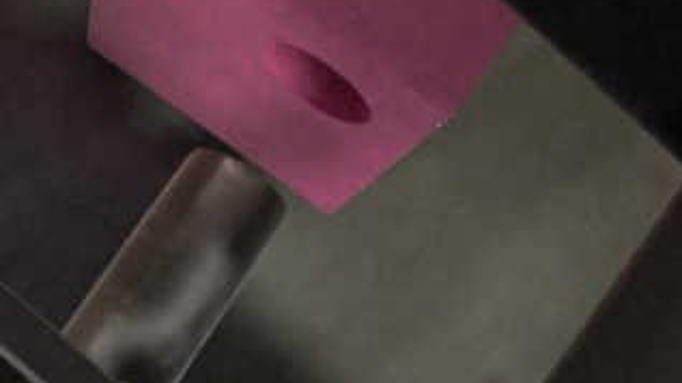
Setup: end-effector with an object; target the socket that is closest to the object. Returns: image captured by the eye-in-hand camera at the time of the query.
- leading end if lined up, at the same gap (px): (239, 185)
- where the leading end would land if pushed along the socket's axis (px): (313, 80)
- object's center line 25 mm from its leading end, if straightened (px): (131, 333)
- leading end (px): (238, 184)
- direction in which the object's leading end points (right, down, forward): [0.57, -0.76, 0.32]
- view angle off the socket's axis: 72°

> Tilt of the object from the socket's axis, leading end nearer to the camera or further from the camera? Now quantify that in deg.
further, 10°
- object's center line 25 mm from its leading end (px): (136, 329)
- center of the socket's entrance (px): (314, 82)
